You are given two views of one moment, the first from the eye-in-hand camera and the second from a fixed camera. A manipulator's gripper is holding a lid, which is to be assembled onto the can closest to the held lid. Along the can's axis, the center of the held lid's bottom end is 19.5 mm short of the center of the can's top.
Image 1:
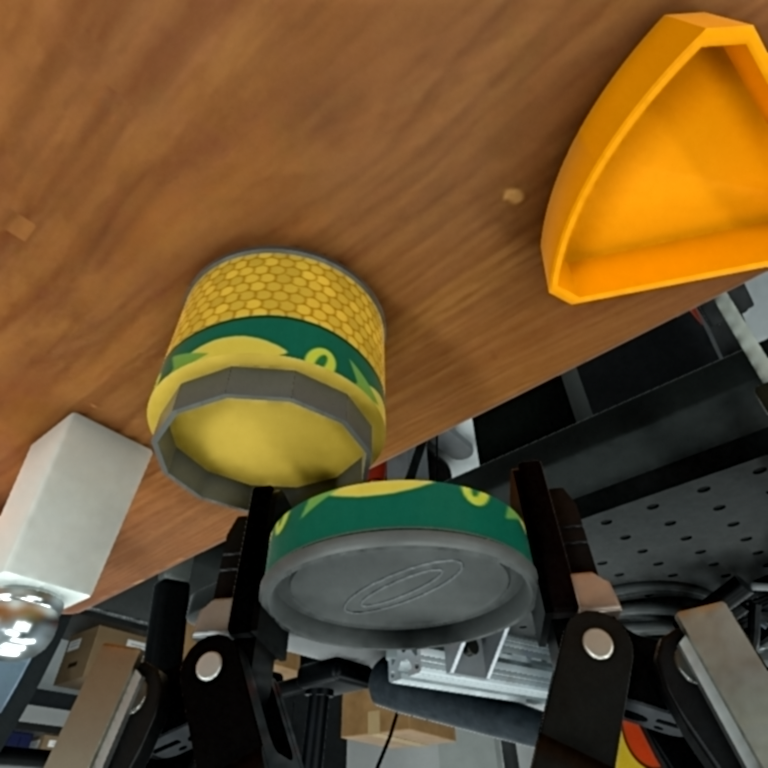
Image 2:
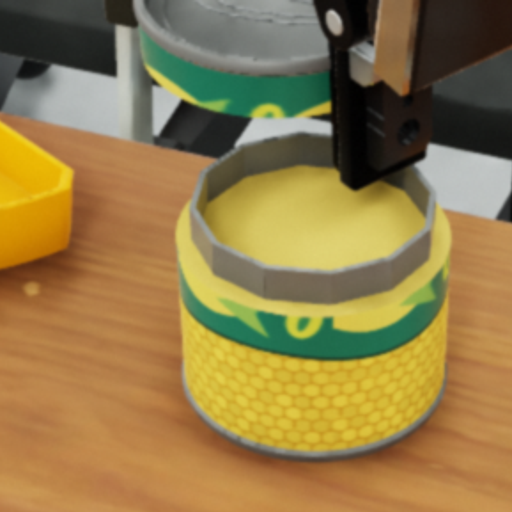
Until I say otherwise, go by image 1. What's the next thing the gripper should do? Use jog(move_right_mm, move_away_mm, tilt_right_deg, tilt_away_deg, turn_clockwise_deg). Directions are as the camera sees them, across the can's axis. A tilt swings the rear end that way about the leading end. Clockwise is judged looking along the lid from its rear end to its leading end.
jog(-34.8, -5.8, 0, 1, 0)
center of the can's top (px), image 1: (265, 463)
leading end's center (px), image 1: (397, 549)
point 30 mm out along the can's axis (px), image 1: (246, 578)
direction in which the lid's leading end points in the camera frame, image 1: [-0.02, -0.73, 0.68]
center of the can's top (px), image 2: (314, 199)
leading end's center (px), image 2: (278, 43)
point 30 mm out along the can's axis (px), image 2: (313, 83)
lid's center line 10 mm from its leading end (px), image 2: (276, 4)
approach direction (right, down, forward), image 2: [-0.07, 0.73, 0.68]
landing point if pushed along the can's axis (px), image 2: (279, 116)
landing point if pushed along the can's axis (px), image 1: (395, 481)
